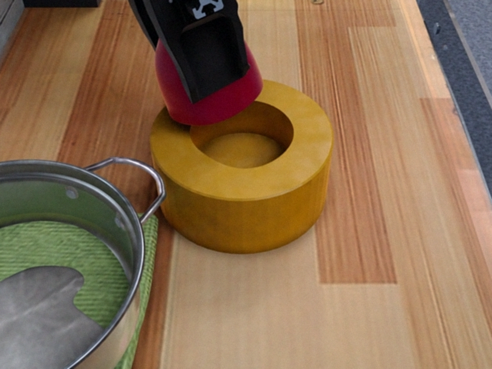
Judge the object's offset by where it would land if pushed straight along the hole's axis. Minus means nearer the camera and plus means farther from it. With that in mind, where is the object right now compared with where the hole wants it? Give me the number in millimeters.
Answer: +13.0 mm
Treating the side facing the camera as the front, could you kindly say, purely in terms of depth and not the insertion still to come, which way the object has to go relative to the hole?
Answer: Toward the front
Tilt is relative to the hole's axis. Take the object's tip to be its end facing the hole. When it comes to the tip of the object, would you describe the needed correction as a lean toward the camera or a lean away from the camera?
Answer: Away
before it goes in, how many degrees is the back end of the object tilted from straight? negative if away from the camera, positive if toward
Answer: -11°
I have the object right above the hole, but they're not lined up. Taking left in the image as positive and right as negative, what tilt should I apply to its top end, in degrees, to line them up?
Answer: -18°
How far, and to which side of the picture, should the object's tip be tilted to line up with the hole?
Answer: 18° to the left
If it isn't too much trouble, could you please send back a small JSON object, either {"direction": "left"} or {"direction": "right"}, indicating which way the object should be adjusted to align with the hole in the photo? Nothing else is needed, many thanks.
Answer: {"direction": "right"}
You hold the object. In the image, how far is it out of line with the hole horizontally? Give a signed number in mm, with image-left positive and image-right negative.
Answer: +10.3 mm
